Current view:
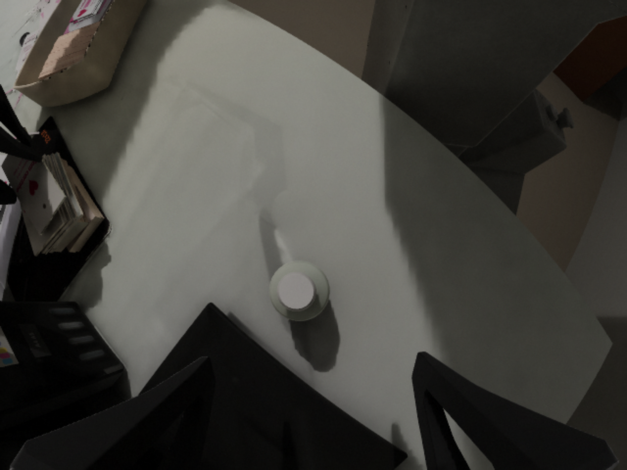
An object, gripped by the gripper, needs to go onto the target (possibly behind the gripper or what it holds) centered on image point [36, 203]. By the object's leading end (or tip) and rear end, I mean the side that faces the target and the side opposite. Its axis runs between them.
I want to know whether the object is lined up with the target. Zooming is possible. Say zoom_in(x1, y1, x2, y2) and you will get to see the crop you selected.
zoom_in(0, 20, 240, 260)
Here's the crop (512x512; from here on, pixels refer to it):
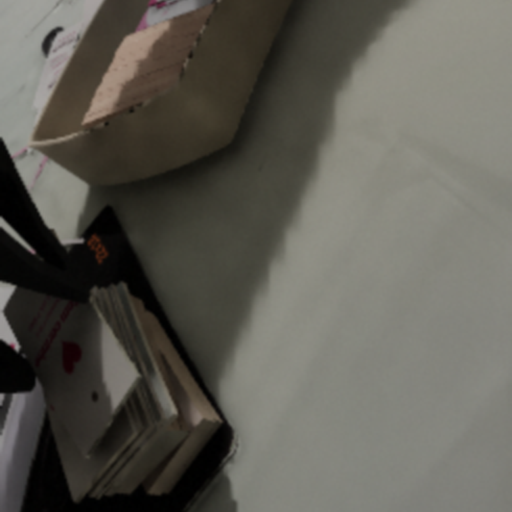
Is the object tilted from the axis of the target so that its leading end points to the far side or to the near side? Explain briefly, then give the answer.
Leading end at (66, 341)
10 mm back along its center line: (50, 342)
If it were straight, that would be at (50, 334)
The difference has a component of 1.9 px to the near side
At about 1.15 px/mm, that's 1.9 / 1.15 = 1.7 mm
Its rear end leans asin(1.7 / 10) = 10° that way, so its leading end points to the far side
Answer: Far side
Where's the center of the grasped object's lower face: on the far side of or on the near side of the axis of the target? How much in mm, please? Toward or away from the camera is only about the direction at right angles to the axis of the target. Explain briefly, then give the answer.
Leading end at (66, 341), target at (77, 390)
Gap along the axis ≈ 21.2 mm
Pushed straight on, it lands at (99, 355)
Its miss has a component of 9.3 px to the near side
Scale that way ≈ 1.2 px/mm
Offset = 9.3 / 1.2 = 7.8 mm
Answer: Near side, 7.8 mm
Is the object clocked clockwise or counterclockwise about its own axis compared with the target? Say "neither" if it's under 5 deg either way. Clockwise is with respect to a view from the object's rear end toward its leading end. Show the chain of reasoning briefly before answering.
Across its leading end, its midline runs from (29, 271) to (114, 419)
Matched to the target, that would run from (31, 267) to (111, 423)
So it's rolled about 3° counterclockwise
Answer: neither
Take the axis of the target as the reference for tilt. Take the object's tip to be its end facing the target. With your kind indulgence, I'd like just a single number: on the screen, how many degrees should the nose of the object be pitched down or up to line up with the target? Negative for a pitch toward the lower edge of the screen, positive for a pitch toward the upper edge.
-17°
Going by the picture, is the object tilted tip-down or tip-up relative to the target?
tip-up
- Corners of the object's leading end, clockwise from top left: (54, 229), (142, 377), (89, 458), (6, 311)
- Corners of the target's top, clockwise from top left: (90, 287), (134, 433), (73, 503), (34, 355)
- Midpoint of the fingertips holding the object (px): (59, 336)
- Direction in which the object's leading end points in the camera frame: [-0.07, -0.17, 0.98]
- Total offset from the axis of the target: 19.4 mm
